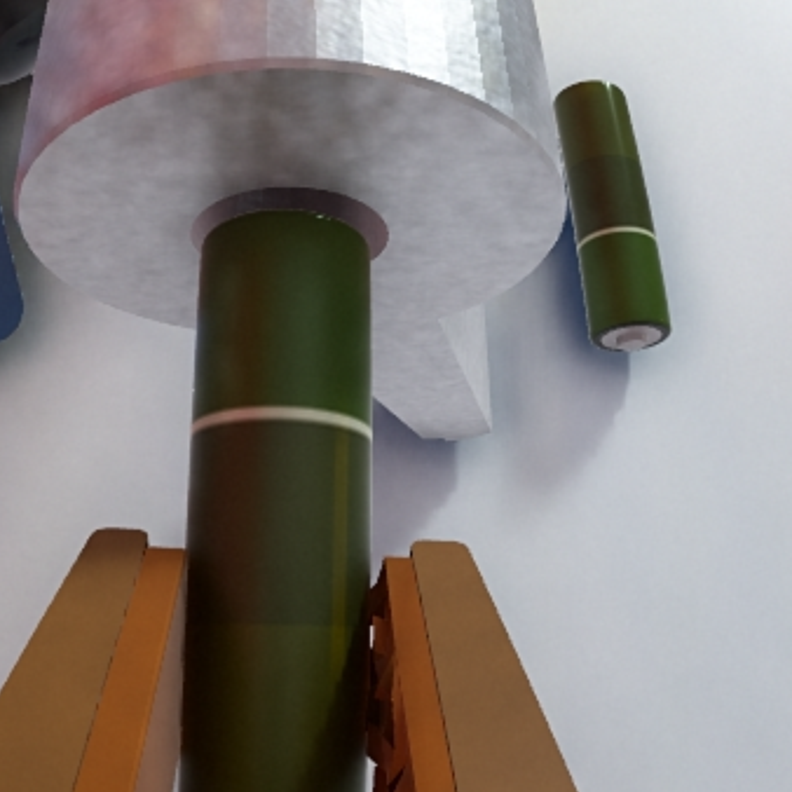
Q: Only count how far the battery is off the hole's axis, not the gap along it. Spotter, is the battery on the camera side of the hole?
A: Yes
